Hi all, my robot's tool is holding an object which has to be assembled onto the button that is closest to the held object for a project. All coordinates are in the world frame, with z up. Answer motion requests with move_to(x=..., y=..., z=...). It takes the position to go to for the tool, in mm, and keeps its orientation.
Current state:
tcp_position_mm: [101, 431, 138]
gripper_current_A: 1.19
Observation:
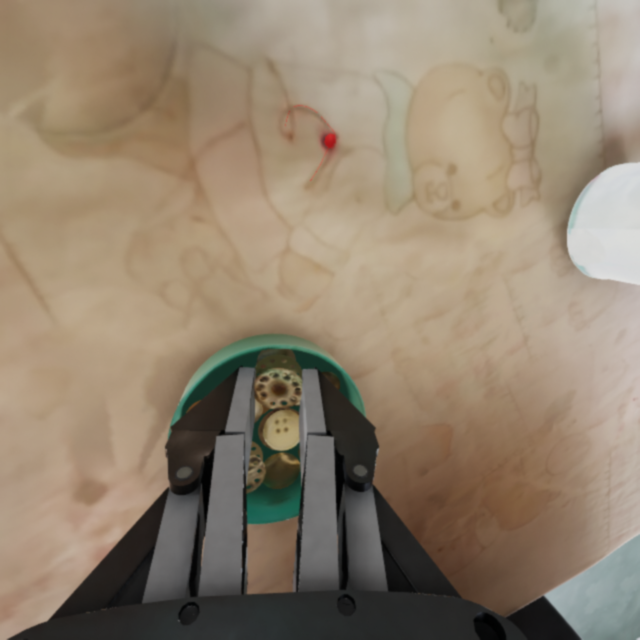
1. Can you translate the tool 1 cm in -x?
move_to(x=91, y=431, z=138)
